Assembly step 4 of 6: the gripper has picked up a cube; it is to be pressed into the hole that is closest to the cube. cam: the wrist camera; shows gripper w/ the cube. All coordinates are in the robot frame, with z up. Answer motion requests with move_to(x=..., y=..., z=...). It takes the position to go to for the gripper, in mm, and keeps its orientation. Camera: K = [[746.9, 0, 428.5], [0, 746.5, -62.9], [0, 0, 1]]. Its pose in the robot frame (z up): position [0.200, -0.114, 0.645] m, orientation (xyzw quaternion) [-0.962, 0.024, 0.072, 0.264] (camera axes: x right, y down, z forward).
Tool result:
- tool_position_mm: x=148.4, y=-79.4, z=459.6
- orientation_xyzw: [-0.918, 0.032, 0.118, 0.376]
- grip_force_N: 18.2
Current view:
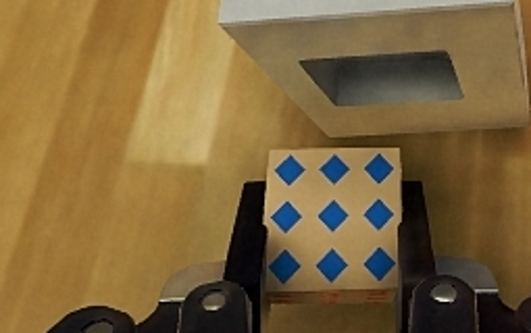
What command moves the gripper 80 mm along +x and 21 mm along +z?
move_to(x=228.4, y=-79.4, z=480.6)
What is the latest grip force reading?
18.2 N
